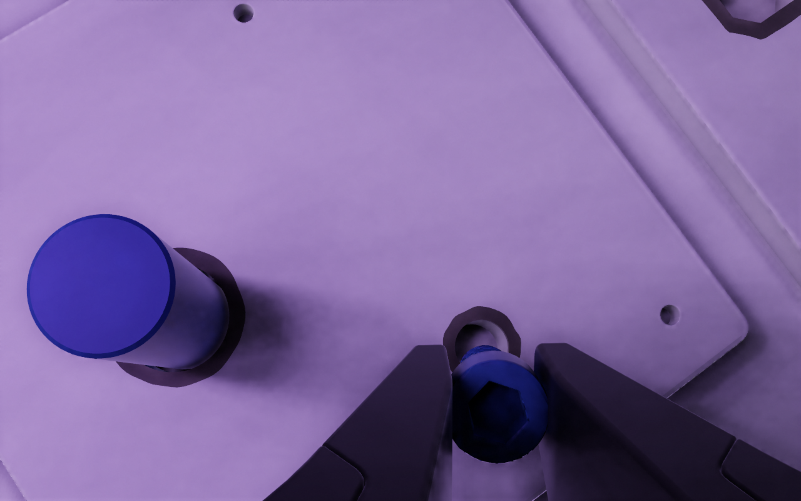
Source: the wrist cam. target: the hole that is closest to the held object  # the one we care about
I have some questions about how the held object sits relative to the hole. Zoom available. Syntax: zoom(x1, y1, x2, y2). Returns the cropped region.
zoom(410, 280, 610, 480)
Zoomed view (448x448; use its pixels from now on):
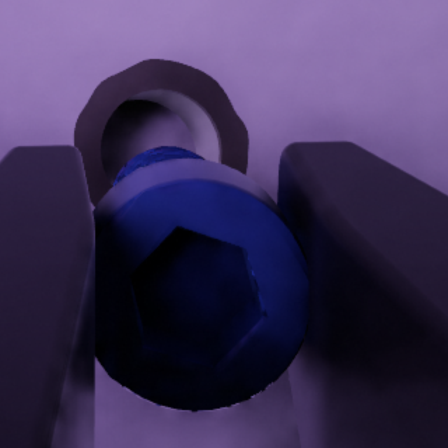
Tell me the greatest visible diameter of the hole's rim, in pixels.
125 px
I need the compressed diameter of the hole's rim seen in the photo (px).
119 px
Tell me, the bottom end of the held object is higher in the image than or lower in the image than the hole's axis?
lower
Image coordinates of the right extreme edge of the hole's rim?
[222, 150]
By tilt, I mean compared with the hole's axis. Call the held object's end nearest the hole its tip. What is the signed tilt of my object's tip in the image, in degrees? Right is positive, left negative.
6.9°
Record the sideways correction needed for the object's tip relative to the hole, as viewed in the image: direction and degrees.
Left, 6.9°
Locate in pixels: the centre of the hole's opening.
[161, 150]
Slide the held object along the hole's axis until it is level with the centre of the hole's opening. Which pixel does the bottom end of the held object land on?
[156, 205]
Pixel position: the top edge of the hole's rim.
[160, 88]
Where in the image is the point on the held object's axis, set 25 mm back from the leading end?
[190, 274]
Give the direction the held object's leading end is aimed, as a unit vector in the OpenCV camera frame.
[0.05, -0.01, 1.00]
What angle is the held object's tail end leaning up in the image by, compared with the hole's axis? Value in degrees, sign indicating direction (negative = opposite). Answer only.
-10.3
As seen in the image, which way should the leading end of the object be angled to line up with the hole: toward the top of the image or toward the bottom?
bottom
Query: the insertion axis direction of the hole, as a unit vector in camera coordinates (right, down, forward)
[-0.07, 0.17, 0.98]
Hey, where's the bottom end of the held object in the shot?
[167, 203]
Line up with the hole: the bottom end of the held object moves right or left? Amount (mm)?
right, 0.4 mm
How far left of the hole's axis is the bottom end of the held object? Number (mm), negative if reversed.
0.4
